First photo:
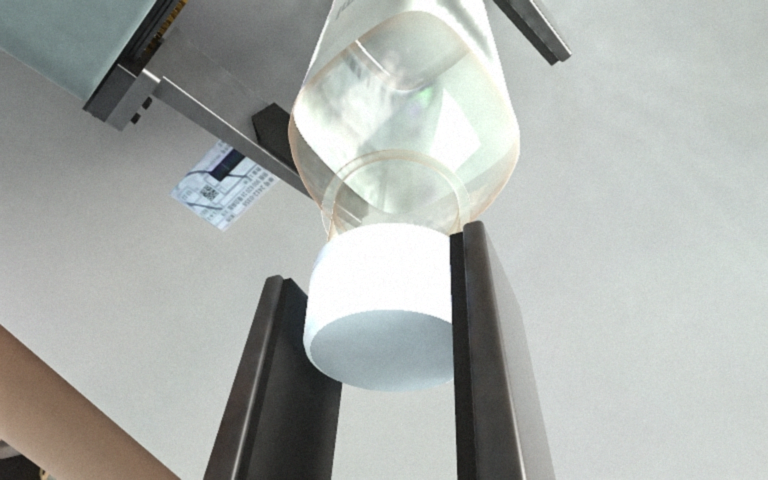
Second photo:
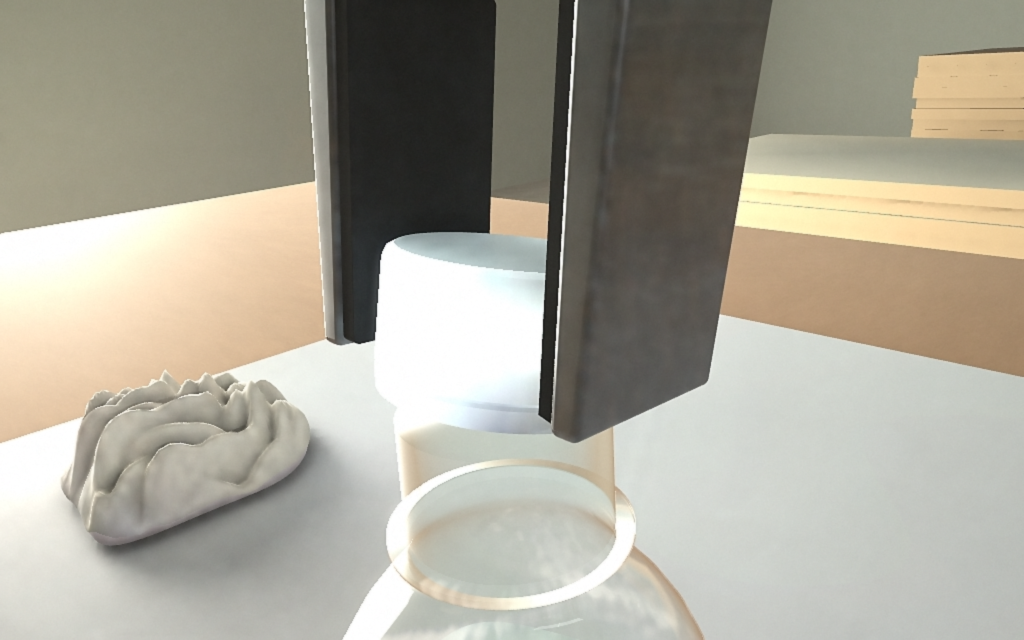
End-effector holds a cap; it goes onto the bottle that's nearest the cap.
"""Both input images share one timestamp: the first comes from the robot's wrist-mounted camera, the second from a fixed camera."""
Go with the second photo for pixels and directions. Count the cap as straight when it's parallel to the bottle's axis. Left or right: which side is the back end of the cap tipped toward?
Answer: Right

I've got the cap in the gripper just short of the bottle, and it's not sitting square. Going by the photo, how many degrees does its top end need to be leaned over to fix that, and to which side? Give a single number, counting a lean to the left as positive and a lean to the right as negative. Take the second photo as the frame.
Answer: 8.8°

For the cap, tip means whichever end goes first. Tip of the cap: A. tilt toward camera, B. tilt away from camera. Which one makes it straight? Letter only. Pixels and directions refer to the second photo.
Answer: B

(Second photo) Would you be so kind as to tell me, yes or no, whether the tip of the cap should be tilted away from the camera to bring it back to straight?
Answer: Yes

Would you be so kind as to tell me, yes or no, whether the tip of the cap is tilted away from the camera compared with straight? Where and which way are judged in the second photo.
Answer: No
